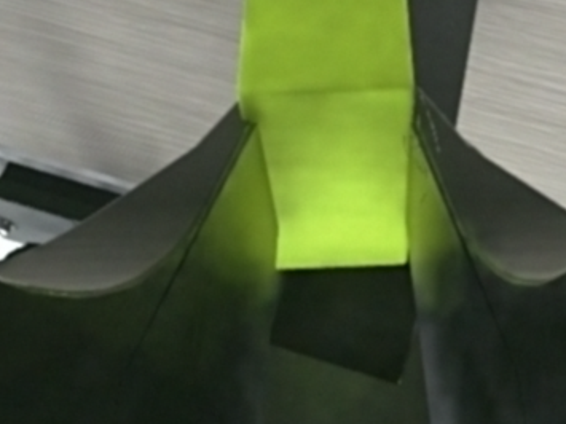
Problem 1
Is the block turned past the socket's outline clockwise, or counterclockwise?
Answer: counterclockwise
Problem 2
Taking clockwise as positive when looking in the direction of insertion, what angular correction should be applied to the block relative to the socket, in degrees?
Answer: 18.1°
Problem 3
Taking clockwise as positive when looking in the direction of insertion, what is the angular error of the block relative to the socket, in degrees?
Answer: -18.1°
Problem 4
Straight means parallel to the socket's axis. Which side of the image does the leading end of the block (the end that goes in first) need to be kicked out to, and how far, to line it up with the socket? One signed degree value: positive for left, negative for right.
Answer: 4.1°
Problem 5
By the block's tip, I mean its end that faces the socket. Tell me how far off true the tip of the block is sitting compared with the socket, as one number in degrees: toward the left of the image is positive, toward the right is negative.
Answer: -4.1°
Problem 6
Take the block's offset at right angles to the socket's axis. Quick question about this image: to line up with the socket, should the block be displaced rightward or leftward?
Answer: It should be displaced rightward.
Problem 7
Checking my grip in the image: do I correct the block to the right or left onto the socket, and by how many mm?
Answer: Right, 2.4 mm
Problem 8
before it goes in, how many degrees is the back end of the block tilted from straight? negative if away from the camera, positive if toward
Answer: -8.6°
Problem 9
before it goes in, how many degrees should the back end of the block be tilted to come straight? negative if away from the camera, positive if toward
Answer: +8.6°
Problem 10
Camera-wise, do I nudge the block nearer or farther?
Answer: nearer
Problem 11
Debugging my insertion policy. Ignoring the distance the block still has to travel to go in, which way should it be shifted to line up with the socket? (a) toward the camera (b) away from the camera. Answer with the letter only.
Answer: a
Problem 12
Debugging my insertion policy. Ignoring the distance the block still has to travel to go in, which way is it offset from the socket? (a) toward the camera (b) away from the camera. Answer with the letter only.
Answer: b
